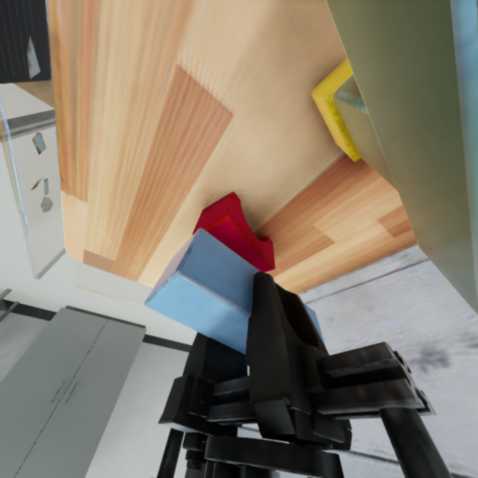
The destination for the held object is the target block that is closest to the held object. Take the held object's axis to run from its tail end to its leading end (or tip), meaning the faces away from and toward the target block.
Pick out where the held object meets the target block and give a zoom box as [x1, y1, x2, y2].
[110, 150, 360, 400]
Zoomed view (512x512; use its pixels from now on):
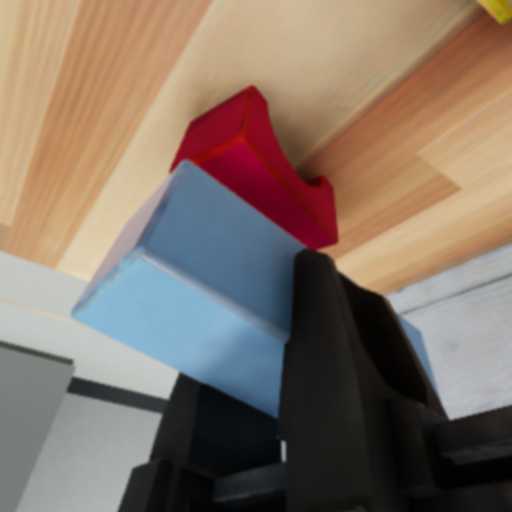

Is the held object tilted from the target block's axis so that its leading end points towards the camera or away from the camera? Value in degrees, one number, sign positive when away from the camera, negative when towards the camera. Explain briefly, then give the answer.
Leading end at x=284, y=279
20 mm back along its center line: x=281, y=346
If it were straight, that would be at x=282, y=352
The difference has a component of 5.2 px towards the camera
At about 1.48 px/mm, that's 5.2 / 1.48 = 3.5 mm
Its tail end leans asin(3.5 / 20) = 10° that way, so its leading end points away from the camera
Answer: 10

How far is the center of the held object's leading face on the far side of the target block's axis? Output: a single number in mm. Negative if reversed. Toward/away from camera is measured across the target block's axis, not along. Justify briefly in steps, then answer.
Leading end at x=284, y=279, target block at x=260, y=213
Gap along the axis ≈ 24.4 mm
Pushed straight on, it lands at x=287, y=213
Its miss has a component of 1.5 px towards the camera
Scale that way ≈ 1.88 px/mm
Offset = 1.5 / 1.88 = 0.8 mm
Answer: -0.8

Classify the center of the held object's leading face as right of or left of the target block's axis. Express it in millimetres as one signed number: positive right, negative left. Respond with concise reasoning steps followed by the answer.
Leading end at x=284, y=279, target block at x=260, y=213
Gap along the axis ≈ 24.4 mm
Pushed straight on, it lands at x=287, y=213
Its miss has a component of 27.5 px right
Scale that way ≈ 2.96 px/mm
Offset = 27.5 / 2.96 = 9.3 mm
Answer: 9.3

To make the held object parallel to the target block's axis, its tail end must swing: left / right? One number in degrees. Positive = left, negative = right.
-1

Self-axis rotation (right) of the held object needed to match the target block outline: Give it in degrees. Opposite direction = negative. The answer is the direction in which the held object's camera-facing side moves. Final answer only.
14

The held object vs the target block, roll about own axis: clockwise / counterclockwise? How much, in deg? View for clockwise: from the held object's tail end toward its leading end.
14 degrees counterclockwise

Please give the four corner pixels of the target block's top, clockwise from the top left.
x=164, y=176, x=242, y=134, x=341, y=245, x=271, y=266

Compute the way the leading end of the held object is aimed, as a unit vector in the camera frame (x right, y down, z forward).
[0.10, -0.58, 0.81]

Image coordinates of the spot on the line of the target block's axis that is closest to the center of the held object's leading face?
x=252, y=278
